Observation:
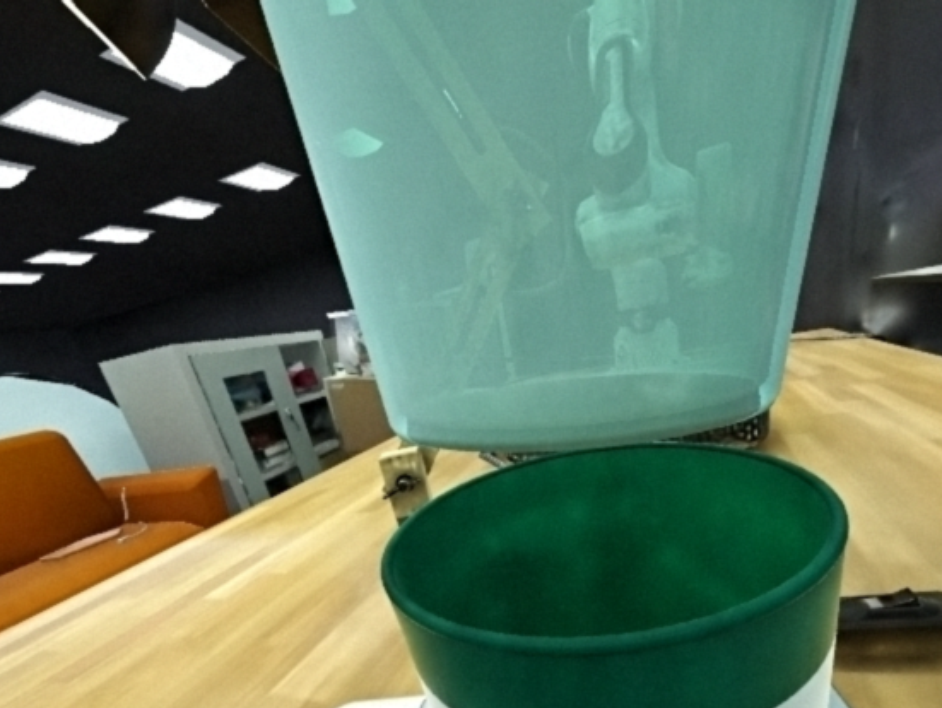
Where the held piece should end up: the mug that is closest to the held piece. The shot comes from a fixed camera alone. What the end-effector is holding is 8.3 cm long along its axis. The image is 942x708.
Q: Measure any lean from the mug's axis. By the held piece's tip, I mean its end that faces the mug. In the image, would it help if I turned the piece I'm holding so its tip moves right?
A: Yes

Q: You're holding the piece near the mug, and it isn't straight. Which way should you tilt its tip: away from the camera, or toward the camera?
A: away
